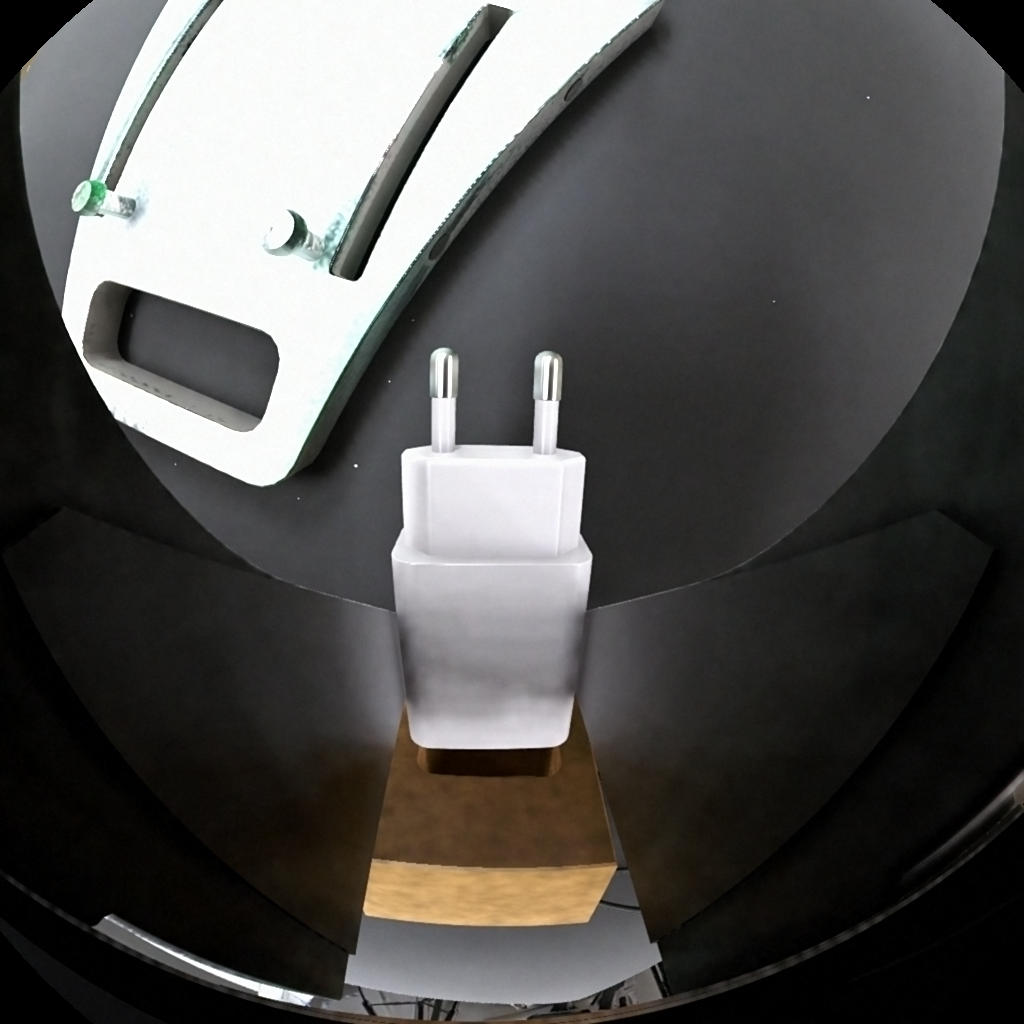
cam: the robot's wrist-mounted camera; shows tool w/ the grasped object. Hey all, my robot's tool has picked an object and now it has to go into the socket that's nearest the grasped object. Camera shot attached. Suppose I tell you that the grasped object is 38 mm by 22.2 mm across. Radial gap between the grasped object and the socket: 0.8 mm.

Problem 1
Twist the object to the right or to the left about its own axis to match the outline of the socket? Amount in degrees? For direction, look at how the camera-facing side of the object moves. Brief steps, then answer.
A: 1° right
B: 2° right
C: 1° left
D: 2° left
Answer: Across its leading end, its midline runs from (413, 715) to (564, 714)
Matched to the socket, that would run from (413, 713) to (564, 716)
So it's rolled about 2° to the right
Answer: D

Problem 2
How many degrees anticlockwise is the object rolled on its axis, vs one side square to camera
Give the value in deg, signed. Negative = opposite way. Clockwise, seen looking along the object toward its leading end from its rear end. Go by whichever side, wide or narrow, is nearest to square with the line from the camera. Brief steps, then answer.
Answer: Across its leading end, its midline runs from (413, 715) to (564, 714)
Square to the camera, that would run from (413, 713) to (564, 716)
So it's rolled about 2° anticlockwise
Answer: 2

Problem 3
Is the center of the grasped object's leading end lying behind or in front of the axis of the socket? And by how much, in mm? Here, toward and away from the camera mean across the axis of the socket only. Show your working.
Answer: Leading end at (489, 717), socket at (489, 744)
Gap along the axis ≈ 18.0 mm
Pushed straight in, it lands at (487, 761)
Its miss has a component of 16.8 px toward the viewer
Scale that way ≈ 2.62 px/mm
Offset = 16.8 / 2.62 = 6.4 mm
Answer: in front, 6.4 mm

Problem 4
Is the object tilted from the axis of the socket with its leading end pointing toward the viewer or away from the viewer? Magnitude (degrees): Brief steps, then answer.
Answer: If it were straight, the object would be seen about 45° from end-on
It's seen about 46° from end-on
Its rear end leans 46 - 45 = 1° away from the viewer, so its leading end points toward the viewer
Answer: toward, 1°

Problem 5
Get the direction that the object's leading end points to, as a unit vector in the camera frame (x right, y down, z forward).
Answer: [-0.04, 0.95, 0.31]

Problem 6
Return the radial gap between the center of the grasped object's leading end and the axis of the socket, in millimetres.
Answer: 6.4 mm
